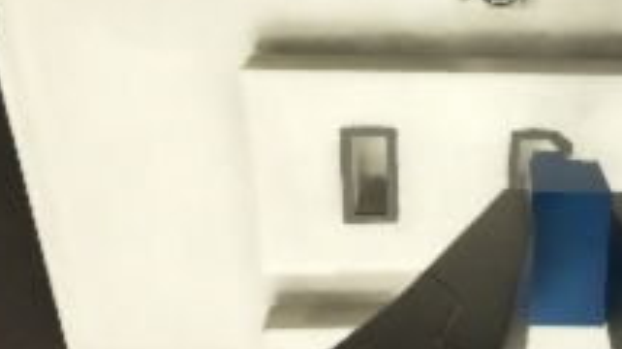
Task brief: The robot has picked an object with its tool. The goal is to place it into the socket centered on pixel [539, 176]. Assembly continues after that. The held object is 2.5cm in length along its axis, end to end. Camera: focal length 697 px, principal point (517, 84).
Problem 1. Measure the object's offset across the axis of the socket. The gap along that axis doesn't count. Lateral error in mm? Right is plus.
2.2 mm

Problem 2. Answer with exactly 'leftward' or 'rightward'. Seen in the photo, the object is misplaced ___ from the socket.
rightward

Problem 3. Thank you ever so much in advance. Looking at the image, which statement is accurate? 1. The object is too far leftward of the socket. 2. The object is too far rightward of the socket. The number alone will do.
2

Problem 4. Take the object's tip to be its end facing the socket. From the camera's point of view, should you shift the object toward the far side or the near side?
The far side

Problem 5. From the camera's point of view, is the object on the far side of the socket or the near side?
The near side

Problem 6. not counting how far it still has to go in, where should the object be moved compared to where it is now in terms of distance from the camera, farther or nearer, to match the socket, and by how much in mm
farther, 10.5 mm

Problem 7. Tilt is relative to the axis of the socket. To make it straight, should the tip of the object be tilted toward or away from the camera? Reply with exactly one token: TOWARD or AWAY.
TOWARD

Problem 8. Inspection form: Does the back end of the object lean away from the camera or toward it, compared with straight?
The back end leans 12° toward the camera.
